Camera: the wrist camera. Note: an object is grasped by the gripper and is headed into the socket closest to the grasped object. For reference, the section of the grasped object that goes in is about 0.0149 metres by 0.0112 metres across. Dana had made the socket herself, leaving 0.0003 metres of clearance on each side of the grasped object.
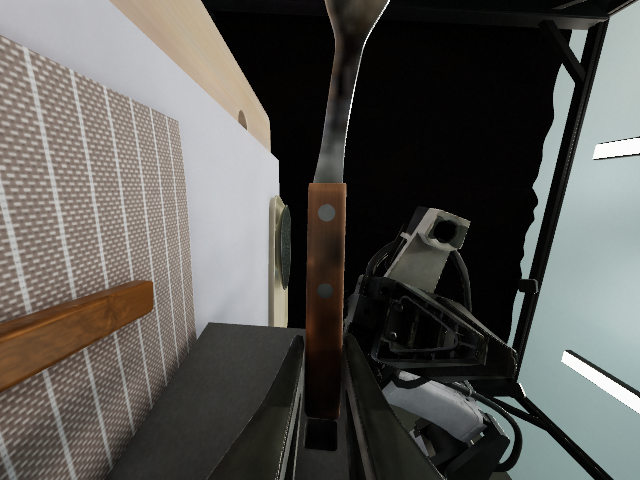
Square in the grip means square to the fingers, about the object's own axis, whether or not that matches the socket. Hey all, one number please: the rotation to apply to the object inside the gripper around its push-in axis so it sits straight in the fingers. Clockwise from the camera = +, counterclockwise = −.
-4.7°

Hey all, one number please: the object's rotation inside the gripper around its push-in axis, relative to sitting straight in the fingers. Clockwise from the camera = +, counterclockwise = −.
4.7°

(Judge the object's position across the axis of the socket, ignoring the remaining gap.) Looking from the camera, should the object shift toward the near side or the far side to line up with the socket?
Near side

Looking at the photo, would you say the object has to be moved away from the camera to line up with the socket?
No

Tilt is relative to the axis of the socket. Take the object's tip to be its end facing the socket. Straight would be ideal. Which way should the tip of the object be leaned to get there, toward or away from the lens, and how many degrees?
Away from the lens, 11.7°
